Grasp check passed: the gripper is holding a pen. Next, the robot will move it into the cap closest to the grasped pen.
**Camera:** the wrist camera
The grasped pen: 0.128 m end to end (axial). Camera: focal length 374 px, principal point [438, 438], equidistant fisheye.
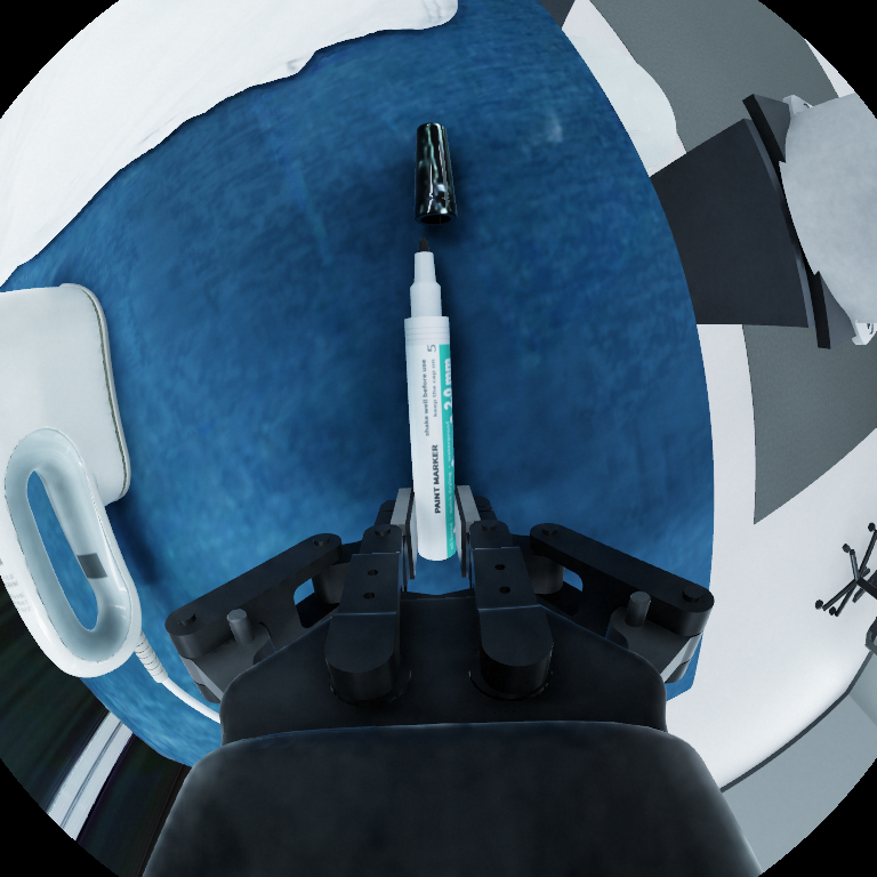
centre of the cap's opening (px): [435, 219]
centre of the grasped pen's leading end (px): [423, 237]
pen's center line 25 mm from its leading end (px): [425, 301]
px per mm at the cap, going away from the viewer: 0.8
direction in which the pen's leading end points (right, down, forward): [-0.04, -0.97, -0.23]
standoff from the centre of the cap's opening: 8.0 mm
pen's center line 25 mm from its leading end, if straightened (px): [426, 301]
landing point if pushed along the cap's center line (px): [422, 218]

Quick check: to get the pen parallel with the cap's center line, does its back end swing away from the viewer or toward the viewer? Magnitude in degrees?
1 deg away

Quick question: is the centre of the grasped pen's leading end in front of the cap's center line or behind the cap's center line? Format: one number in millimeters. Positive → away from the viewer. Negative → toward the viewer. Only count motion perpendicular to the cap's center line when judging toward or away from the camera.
-1.9
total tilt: 1 deg
